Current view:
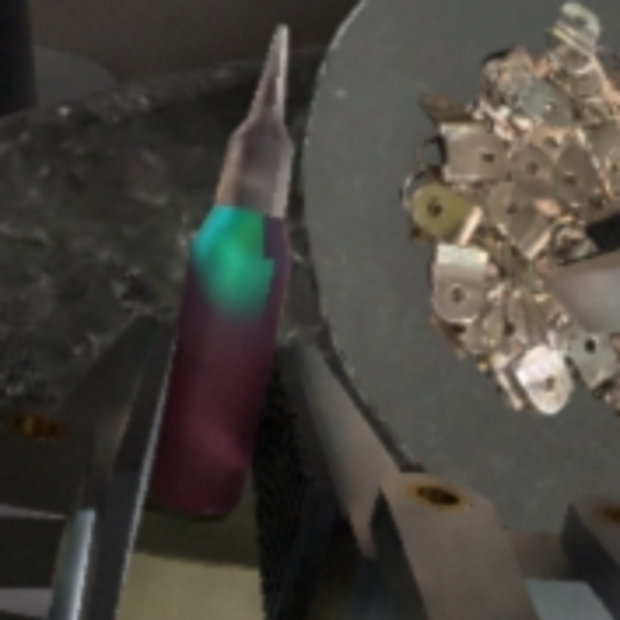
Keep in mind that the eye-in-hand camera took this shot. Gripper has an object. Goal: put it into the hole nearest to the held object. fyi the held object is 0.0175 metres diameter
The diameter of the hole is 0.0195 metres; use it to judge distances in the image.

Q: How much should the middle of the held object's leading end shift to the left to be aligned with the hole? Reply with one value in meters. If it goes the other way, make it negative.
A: 0.0023

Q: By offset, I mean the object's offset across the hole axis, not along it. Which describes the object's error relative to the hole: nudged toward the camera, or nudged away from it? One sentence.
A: It's nudged toward the camera.

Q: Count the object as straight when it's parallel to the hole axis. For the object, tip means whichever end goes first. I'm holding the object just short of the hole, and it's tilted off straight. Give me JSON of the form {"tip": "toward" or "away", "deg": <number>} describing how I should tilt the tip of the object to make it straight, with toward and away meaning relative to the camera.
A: {"tip": "toward", "deg": 5.4}

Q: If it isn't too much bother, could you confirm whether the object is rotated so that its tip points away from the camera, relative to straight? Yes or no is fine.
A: Yes
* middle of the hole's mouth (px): [179, 506]
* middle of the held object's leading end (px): [193, 498]
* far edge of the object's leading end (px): [196, 484]
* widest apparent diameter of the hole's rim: 103 px
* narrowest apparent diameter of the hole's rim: 24 px
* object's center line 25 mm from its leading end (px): [220, 362]
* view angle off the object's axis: 71.8 deg
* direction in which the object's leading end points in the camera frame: [-0.18, 0.98, 0.03]
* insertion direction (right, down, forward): [-0.18, 0.98, -0.07]
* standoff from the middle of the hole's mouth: 0.0047 m
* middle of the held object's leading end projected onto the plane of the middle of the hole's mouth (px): [188, 523]
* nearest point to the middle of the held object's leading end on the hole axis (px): [183, 483]
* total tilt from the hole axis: 5.4 deg
